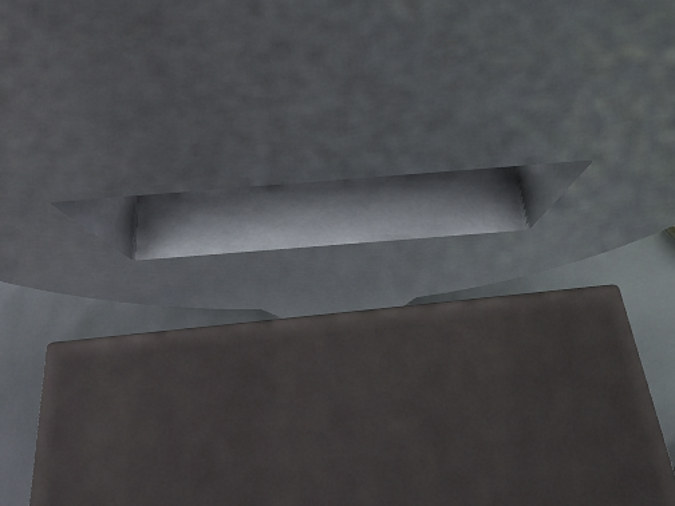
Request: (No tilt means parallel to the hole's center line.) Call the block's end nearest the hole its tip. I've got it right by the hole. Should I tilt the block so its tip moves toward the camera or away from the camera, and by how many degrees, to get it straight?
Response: Tip toward the camera, 2°
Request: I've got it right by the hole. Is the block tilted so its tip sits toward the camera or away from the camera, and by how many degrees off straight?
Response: Tip away from the camera, 2°
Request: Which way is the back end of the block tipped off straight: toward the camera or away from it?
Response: The back end is tipped toward the camera.
